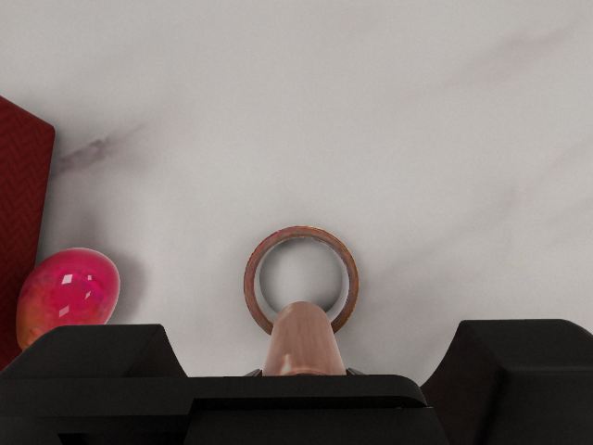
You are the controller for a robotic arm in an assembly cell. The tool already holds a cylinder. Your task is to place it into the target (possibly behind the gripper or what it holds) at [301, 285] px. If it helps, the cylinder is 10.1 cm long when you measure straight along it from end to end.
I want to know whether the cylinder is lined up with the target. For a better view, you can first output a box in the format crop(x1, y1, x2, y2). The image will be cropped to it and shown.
crop(160, 165, 440, 445)
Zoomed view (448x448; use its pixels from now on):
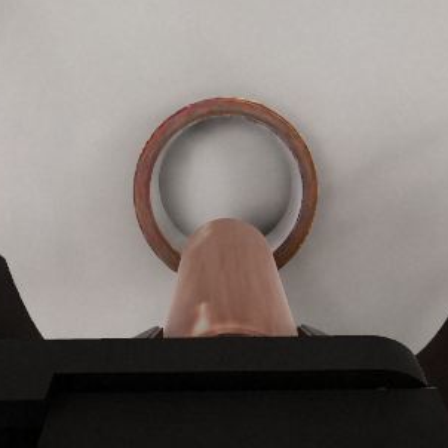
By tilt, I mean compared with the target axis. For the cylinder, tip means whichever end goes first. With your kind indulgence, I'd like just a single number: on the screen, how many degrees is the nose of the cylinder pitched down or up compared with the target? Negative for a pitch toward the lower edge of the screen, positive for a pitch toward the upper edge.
+4°
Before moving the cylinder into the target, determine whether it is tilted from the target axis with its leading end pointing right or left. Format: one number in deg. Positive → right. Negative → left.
1
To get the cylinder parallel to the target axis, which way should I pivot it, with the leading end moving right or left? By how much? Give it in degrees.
left, 1 degree
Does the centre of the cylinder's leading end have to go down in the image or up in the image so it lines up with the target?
up
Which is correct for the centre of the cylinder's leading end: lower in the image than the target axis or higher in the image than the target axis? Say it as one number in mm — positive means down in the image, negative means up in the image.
30.7
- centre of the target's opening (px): (225, 192)
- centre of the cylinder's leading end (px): (227, 263)
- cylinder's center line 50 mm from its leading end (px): (228, 315)
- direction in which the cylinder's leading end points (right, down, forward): [0.01, 0.00, 1.00]
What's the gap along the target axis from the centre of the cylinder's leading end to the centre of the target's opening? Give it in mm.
Can't tell exactly when looking along the axis: probably 0 to 25 mm. A side view would settle it.
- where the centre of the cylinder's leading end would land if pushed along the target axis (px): (226, 254)
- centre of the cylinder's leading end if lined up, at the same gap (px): (226, 197)
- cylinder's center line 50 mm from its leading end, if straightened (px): (230, 306)
